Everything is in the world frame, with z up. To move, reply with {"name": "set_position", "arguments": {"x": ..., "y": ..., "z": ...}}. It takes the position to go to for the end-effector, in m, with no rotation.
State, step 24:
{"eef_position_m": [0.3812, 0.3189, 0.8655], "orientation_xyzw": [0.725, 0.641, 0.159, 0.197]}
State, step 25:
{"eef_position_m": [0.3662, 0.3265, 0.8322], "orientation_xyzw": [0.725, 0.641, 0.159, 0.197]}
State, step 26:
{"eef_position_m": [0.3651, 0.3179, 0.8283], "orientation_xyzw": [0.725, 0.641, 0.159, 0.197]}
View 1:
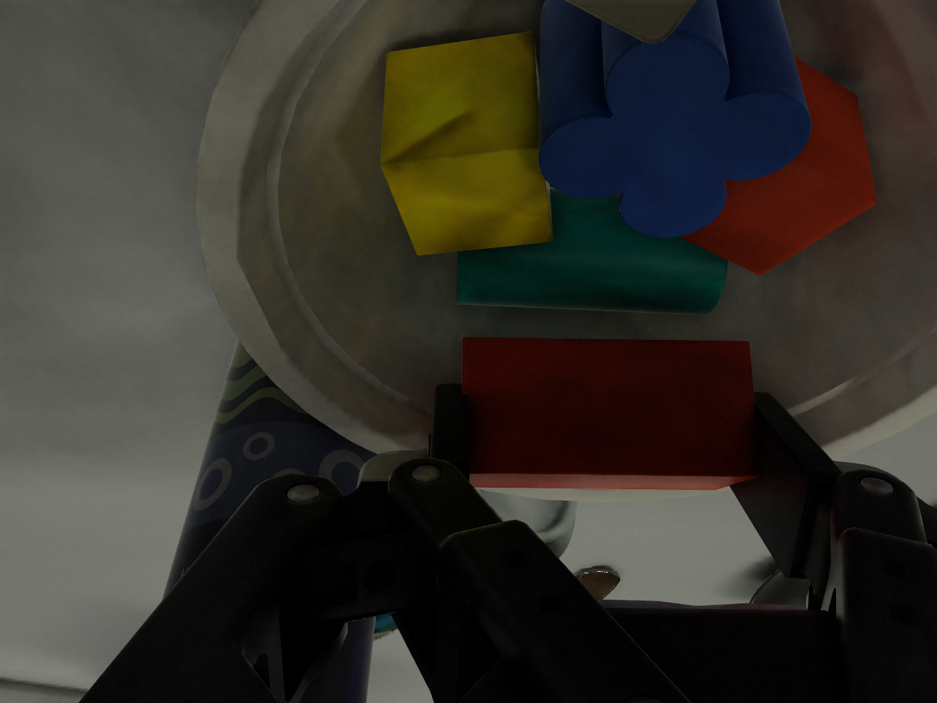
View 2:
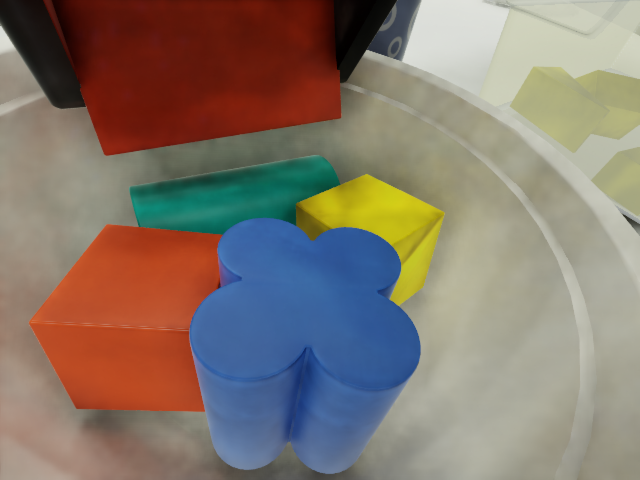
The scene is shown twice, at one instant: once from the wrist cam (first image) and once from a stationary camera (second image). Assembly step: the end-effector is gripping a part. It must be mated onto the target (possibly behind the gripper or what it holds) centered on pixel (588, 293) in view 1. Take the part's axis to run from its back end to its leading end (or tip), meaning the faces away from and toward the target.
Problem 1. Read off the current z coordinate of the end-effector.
0.8283

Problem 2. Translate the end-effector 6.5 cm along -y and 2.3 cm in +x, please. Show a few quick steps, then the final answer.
Now at [0.3651, 0.3179, 0.8283]
Move by [0.0230, -0.0650, 0.0000]
x: 0.3651 + 0.0230 = 0.3881
y: 0.3179 - 0.0650 = 0.2529
z: 0.8283 + 0.0000 = 0.8283
Final answer: {"name": "set_position", "arguments": {"x": 0.3881, "y": 0.2529, "z": 0.8283}}

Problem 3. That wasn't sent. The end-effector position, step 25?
[0.3662, 0.3265, 0.8322]

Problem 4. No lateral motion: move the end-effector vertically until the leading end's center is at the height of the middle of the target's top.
{"name": "set_position", "arguments": {"x": 0.3651, "y": 0.3179, "z": 0.8173}}
